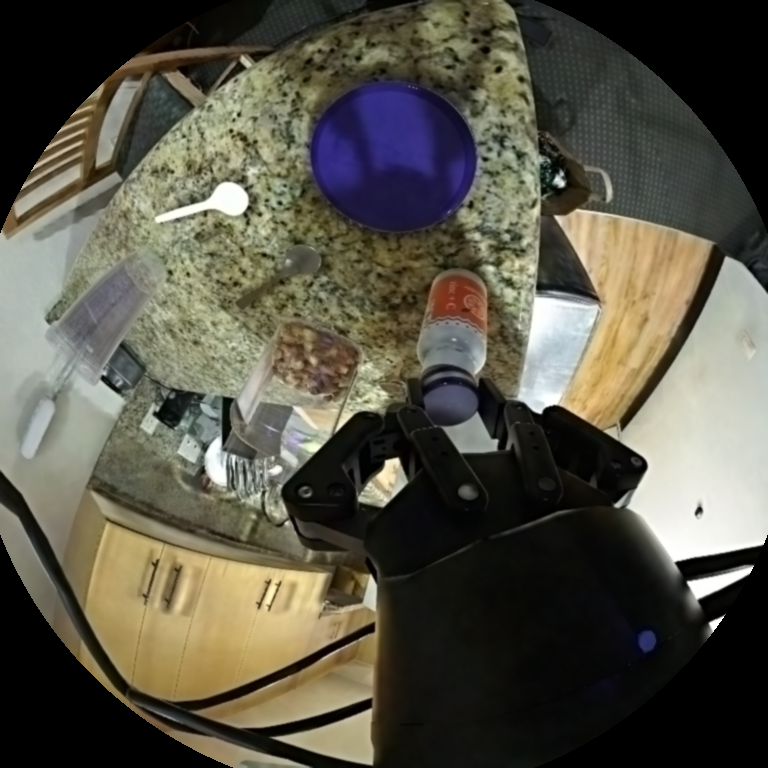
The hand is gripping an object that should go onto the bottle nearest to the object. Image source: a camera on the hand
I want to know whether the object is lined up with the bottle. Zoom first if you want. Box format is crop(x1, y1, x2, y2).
crop(390, 320, 500, 430)
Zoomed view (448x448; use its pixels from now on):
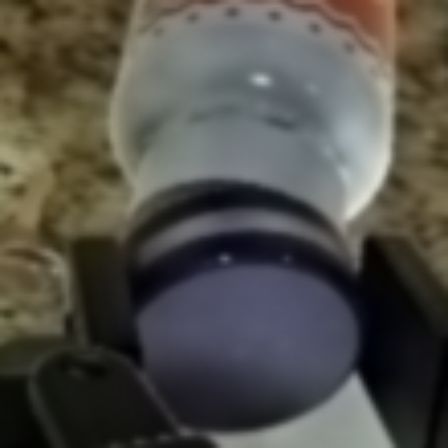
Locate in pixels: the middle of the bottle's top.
[232, 251]
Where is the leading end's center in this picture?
[228, 286]
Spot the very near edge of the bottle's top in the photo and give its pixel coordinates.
[243, 180]
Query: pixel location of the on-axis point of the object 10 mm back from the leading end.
[236, 331]
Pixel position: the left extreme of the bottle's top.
[123, 234]
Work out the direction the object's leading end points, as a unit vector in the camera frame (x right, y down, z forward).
[0.04, -0.67, 0.74]
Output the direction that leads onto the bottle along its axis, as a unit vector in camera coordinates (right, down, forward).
[0.25, -0.80, 0.54]
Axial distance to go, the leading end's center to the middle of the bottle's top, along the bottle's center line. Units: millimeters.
8.5 mm
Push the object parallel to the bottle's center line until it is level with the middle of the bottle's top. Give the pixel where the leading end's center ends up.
[235, 243]
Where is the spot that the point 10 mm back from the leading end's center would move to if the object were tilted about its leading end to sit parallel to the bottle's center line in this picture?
[220, 339]
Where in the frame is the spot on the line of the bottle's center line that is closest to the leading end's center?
[226, 294]
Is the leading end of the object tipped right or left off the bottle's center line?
left
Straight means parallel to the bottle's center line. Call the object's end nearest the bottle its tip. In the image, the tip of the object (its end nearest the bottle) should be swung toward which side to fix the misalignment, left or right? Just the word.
right
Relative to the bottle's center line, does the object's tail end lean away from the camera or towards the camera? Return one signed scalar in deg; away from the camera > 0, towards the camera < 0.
-13
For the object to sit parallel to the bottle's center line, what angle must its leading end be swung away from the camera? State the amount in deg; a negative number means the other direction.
-13
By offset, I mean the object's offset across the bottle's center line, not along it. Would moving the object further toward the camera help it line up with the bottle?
No
